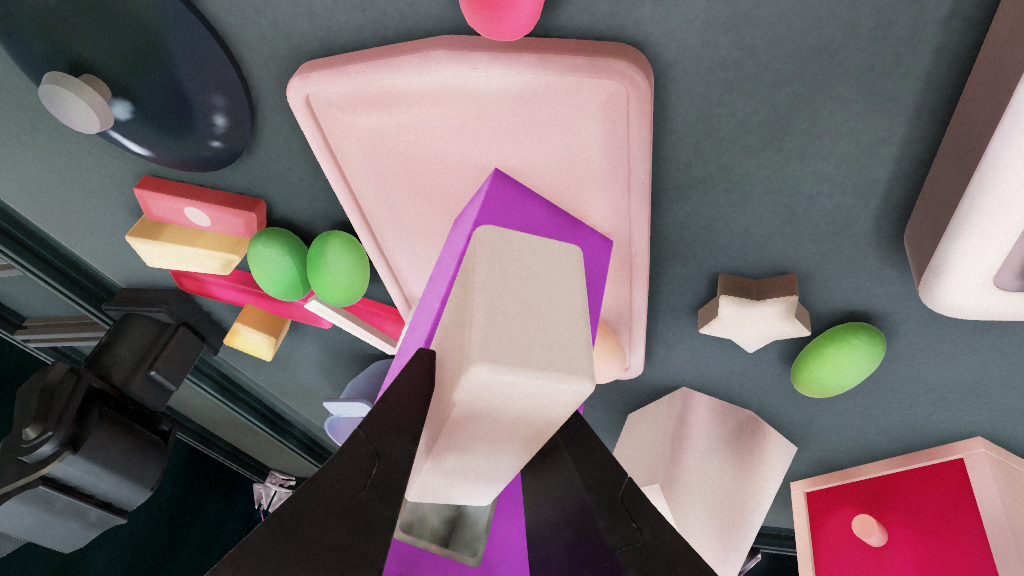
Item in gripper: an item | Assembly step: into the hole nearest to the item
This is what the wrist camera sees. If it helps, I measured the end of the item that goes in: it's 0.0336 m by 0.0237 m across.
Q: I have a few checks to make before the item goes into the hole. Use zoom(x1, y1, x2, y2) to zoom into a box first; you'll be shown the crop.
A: zoom(240, 96, 720, 576)
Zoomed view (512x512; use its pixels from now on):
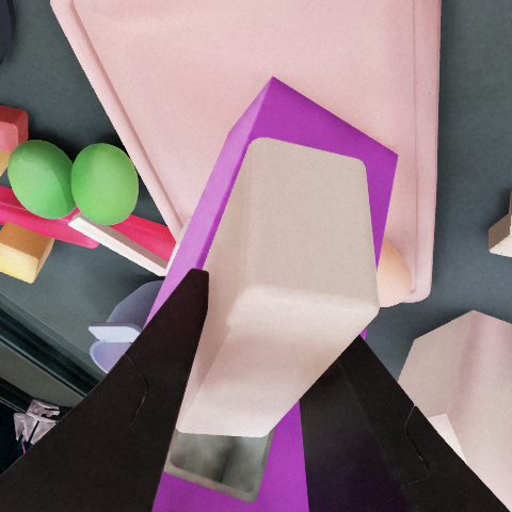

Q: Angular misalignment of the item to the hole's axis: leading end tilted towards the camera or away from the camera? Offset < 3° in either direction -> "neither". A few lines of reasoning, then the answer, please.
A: Leading end at (224, 372)
50 mm back along its center line: (281, 278)
If it were straight, that would be at (326, 314)
The difference has a component of 21.7 px towards the camera
At about 4.08 px/mm, that's 21.7 / 4.08 = 5.3 mm
Its back end leans asin(5.3 / 50) = 6° that way, so its leading end points away from the camera
Answer: Away

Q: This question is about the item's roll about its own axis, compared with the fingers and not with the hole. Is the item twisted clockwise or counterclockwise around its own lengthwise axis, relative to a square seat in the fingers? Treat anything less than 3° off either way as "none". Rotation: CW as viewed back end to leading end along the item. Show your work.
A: Across its leading end, its midline runs from (181, 367) to (265, 376)
Square in the fingers, that would run from (182, 364) to (265, 379)
So it's rolled about 4° counterclockwise
Answer: Counterclockwise

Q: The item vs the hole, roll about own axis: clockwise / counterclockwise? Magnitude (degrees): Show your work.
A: Across its leading end, its midline runs from (181, 367) to (265, 376)
Matched to the hole, that would run from (183, 357) to (264, 386)
So it's rolled about 13° counterclockwise
Answer: 13° counterclockwise

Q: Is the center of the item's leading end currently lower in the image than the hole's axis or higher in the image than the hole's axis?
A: Higher

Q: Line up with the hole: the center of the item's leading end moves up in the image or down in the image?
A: Down

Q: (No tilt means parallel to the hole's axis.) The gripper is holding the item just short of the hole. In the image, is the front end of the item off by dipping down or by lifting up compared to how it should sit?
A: down

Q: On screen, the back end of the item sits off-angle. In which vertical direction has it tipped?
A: Up

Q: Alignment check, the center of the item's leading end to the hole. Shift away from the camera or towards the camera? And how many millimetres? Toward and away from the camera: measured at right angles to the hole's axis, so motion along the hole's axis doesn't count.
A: 6.0 mm away

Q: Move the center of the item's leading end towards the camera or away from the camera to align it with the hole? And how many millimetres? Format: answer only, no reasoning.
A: 6.0 mm away
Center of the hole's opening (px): (230, 415)
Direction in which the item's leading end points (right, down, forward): [-0.31, 0.58, 0.75]
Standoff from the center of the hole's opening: 19.0 mm
